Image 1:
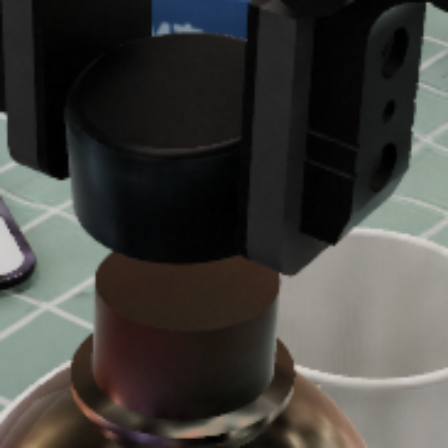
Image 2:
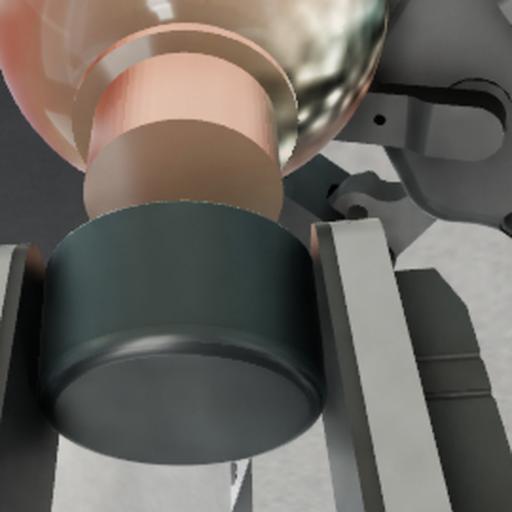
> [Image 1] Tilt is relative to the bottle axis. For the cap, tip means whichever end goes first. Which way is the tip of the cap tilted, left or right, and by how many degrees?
Right, 5 degrees
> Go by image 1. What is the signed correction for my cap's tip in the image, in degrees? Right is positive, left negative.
-5°
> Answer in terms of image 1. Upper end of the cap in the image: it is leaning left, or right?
left
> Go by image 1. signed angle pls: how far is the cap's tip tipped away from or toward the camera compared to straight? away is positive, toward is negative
+8°
